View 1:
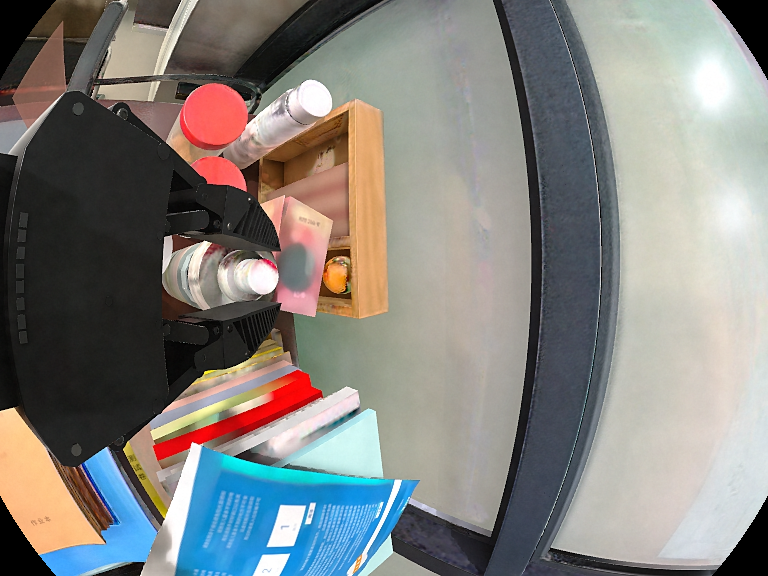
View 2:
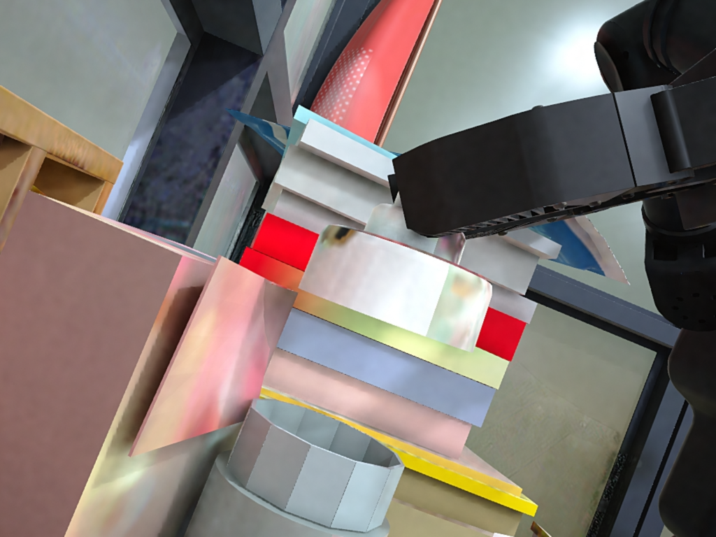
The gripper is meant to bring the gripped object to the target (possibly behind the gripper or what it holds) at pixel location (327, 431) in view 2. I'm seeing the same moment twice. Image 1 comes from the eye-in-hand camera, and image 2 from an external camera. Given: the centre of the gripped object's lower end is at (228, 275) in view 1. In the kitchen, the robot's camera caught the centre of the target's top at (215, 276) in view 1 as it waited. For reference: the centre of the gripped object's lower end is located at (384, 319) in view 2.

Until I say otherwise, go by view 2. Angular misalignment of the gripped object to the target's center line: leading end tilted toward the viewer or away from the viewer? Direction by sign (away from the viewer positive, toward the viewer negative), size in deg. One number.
0.2
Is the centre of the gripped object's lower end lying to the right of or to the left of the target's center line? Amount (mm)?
right, 4 mm
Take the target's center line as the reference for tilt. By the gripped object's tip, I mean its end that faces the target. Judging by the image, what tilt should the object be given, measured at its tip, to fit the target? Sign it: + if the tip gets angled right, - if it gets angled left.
-1.9°
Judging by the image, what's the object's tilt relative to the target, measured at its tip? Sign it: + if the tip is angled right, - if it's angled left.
1.9°
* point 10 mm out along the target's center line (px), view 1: (219, 276)
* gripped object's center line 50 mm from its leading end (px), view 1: (259, 276)
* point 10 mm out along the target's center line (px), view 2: (339, 403)
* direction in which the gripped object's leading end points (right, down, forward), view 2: [-0.35, 0.94, -0.04]
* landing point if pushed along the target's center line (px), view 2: (337, 436)
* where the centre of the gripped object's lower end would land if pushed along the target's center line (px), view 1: (211, 275)
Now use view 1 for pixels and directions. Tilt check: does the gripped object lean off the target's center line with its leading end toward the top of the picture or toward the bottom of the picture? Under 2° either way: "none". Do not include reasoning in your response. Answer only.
none
